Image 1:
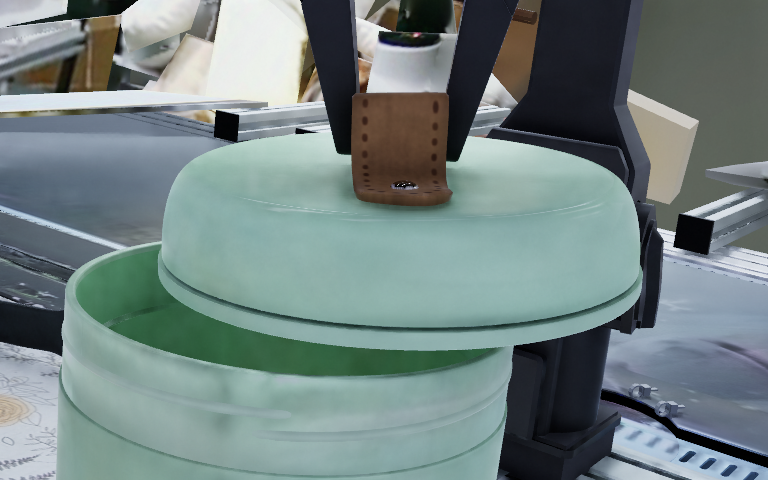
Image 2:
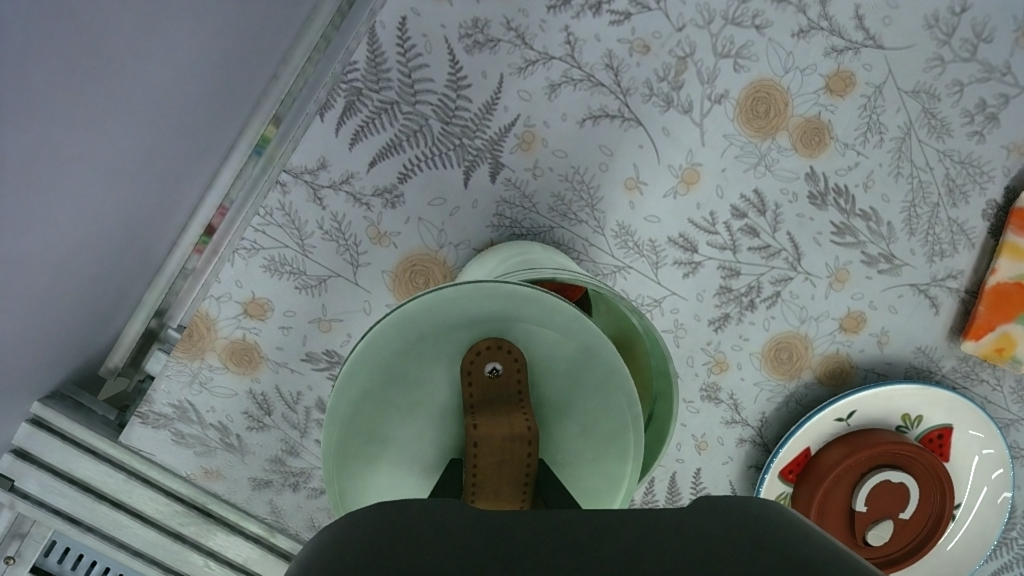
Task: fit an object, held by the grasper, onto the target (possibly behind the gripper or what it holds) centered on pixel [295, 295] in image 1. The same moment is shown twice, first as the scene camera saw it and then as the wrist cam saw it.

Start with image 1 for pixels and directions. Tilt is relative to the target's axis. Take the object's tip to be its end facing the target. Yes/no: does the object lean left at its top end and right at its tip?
yes
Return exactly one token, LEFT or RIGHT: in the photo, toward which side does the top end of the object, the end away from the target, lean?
LEFT
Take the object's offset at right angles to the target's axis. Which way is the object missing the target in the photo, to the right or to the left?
It's missing it to the right.
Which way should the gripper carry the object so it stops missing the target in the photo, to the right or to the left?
It should carry it to the left.
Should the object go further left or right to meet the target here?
left
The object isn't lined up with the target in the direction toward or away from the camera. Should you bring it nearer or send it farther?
Nearer
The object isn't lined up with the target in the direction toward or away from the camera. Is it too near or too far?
Too far
